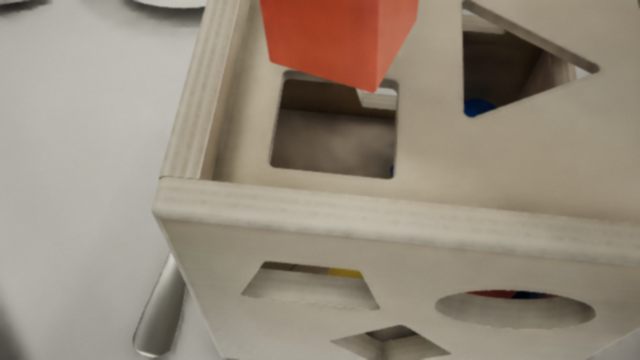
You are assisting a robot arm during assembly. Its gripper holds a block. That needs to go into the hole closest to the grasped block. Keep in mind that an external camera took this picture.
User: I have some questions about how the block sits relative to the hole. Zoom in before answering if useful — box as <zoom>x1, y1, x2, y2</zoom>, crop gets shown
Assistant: <zoom>200, 0, 470, 270</zoom>
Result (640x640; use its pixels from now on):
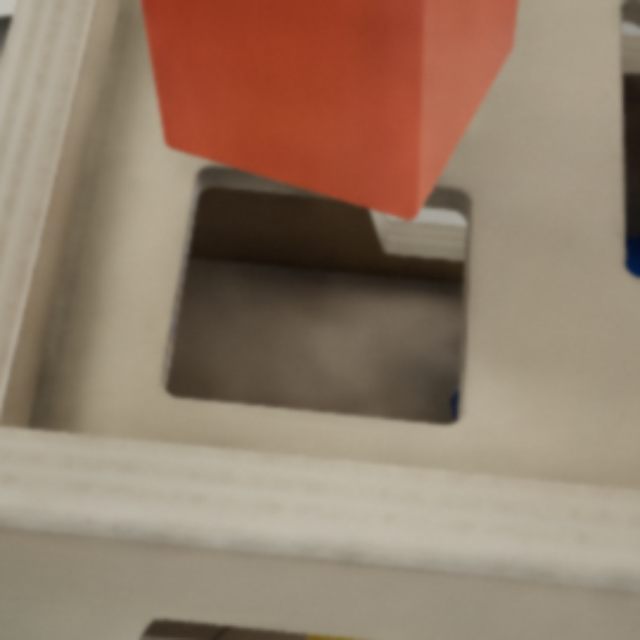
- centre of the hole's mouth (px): (323, 288)
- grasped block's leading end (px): (342, 98)
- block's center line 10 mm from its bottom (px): (340, 24)
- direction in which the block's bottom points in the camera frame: [0.06, 0.56, 0.83]
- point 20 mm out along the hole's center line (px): (333, 179)
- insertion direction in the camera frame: [-0.03, 0.50, 0.86]
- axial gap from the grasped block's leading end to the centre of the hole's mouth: 25 mm
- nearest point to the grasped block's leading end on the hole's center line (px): (336, 150)
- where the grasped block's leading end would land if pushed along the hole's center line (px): (329, 239)
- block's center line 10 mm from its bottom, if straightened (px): (348, 29)
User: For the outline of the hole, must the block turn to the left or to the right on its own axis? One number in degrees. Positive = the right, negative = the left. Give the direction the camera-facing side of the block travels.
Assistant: 20
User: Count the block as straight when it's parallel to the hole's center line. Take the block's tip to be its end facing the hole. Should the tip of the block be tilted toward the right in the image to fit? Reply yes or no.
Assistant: no
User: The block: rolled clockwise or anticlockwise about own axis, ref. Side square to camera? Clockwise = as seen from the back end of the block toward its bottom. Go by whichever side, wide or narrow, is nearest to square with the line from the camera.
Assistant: clockwise
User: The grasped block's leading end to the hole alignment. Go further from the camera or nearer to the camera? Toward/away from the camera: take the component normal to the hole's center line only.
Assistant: nearer
